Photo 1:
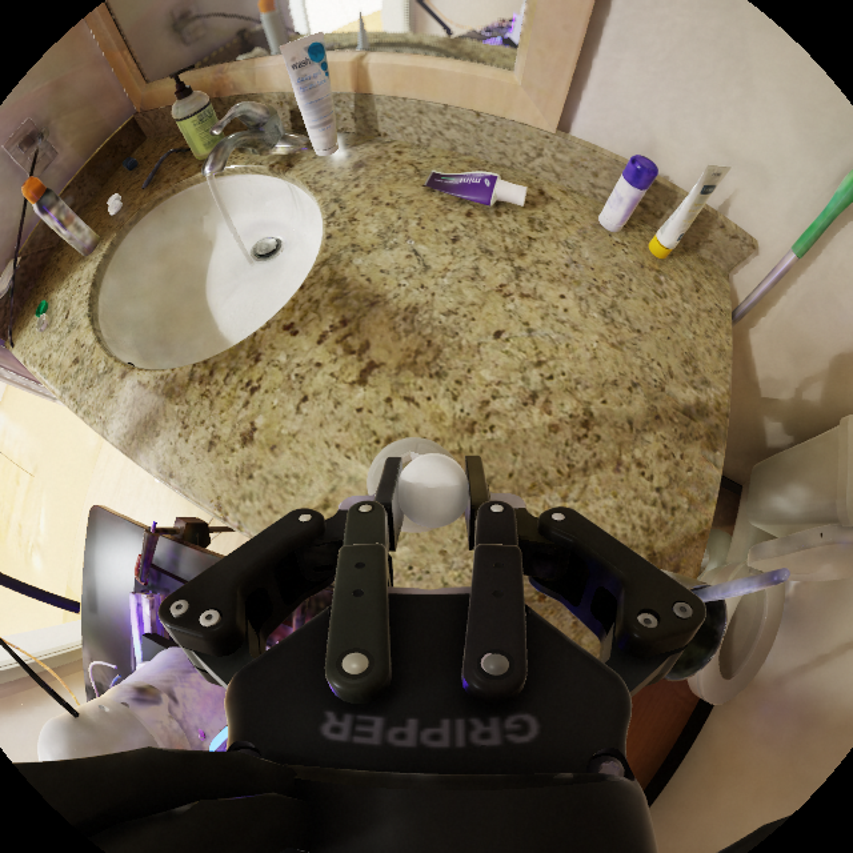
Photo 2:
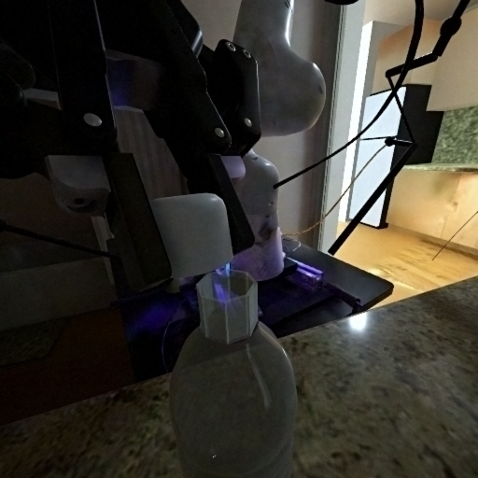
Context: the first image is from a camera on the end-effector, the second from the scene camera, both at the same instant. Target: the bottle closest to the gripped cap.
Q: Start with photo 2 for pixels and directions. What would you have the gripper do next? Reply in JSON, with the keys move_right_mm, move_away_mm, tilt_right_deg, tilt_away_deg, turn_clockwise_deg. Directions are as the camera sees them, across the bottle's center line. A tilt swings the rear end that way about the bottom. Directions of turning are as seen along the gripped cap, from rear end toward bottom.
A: {"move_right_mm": 11.4, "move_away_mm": 0.5, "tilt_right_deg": 3, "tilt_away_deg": -10, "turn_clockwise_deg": 0}
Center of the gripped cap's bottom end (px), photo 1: x=434, y=486
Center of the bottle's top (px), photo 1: x=411, y=476
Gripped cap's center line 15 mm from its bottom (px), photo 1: x=433, y=491
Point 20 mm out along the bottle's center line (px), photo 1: x=409, y=471
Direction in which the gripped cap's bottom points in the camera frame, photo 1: [0.05, 0.04, 1.00]
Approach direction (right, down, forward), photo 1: [0.00, 0.22, 0.98]
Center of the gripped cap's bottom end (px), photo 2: x=193, y=262
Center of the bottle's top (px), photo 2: x=226, y=283
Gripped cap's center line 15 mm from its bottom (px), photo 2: x=185, y=220
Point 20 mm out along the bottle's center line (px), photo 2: x=223, y=233
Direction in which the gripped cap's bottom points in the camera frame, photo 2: [0.12, 0.97, 0.20]
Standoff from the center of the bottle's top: 11 mm
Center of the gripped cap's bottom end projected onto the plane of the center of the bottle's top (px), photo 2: x=196, y=288
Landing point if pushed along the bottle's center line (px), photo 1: x=433, y=487
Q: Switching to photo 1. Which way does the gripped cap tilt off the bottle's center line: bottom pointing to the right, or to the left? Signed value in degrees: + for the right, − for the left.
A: +3
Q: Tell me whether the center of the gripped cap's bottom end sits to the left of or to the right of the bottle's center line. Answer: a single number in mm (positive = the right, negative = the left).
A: +10
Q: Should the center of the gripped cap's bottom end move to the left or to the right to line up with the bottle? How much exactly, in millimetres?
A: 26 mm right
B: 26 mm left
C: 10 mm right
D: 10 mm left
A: D
